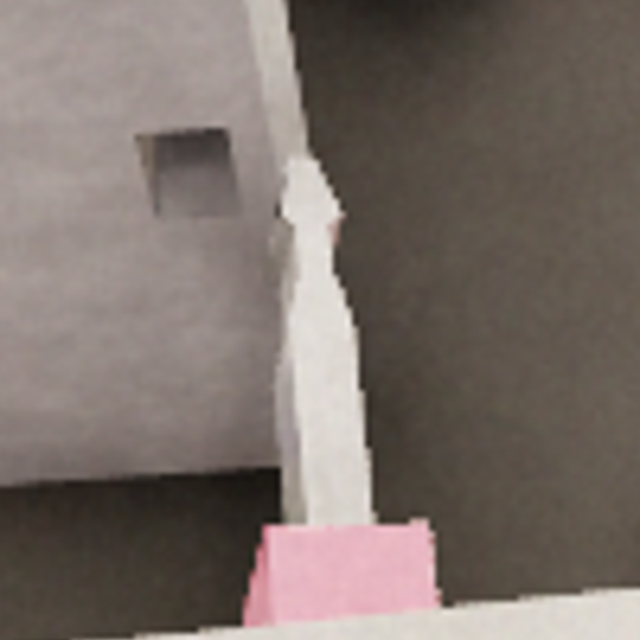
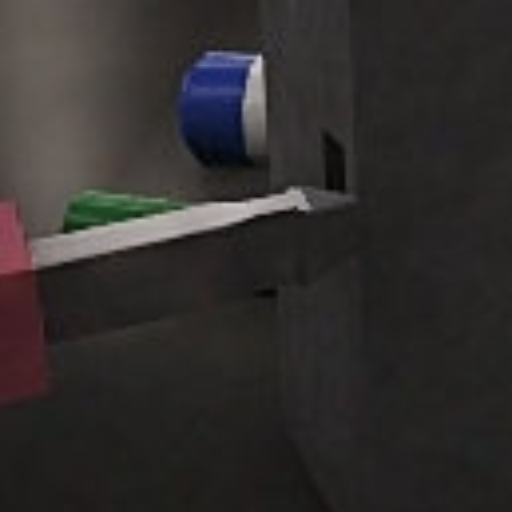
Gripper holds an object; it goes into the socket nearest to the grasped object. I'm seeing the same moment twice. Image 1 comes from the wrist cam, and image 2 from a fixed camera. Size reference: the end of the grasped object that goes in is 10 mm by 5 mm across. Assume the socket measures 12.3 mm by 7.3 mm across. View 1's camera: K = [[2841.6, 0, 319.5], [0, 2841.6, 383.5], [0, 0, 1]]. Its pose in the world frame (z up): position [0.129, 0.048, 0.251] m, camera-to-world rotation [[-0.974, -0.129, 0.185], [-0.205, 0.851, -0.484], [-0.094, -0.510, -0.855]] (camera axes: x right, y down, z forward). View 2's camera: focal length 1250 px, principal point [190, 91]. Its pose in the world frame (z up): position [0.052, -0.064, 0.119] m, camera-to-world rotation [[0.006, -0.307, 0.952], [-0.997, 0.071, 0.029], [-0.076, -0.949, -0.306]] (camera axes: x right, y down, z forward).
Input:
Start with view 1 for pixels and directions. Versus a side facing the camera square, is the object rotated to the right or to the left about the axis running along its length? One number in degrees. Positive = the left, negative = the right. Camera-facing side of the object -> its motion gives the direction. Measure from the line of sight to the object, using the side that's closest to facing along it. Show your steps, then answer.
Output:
Across its leading end, its midline runs from [280, 179] to [312, 179]
Square to the camera, that would run from [280, 180] to [312, 177]
So it's rolled about 10° to the right
Final answer: -10
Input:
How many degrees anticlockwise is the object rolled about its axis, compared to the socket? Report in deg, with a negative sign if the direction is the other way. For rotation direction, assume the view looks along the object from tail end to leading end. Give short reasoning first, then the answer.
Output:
Across its leading end, its midline runs from [280, 179] to [312, 179]
Matched to the socket, that would run from [280, 181] to [312, 177]
So it's rolled about 13° clockwise
Final answer: -13
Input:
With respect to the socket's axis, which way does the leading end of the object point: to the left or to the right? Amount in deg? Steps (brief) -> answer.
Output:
Leading end at [296, 179]
30 mm back along its center line: [327, 509]
If it were straight, that would be at [303, 507]
The difference has a component of 23.3 px to the right
At about 13.29 px/mm, that's 23.3 / 13.29 = 1.8 mm
Its tail end leans asin(1.8 / 30) = 3° that way, so its leading end points to the left
Final answer: 3 deg left
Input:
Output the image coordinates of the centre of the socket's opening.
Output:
[190, 175]
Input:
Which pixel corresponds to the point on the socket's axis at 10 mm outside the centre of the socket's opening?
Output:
[190, 279]
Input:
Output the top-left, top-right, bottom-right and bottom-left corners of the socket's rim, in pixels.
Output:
[134, 133], [226, 127], [244, 214], [156, 221]
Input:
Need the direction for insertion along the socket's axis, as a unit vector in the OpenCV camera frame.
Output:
[-0.02, -0.86, 0.51]
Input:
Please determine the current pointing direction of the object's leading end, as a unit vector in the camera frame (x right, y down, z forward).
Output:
[-0.08, -0.86, 0.50]
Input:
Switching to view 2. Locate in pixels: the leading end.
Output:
[356, 224]
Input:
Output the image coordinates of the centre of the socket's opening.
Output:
[335, 188]
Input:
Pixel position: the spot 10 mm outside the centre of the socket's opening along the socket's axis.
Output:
[250, 201]
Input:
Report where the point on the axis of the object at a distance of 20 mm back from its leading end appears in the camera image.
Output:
[178, 263]
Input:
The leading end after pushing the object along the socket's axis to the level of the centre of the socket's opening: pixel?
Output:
[361, 223]
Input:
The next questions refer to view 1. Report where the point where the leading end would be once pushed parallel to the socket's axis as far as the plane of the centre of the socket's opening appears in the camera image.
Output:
[296, 173]
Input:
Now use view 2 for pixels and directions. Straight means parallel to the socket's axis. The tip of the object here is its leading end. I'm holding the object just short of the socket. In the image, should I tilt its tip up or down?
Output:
Down
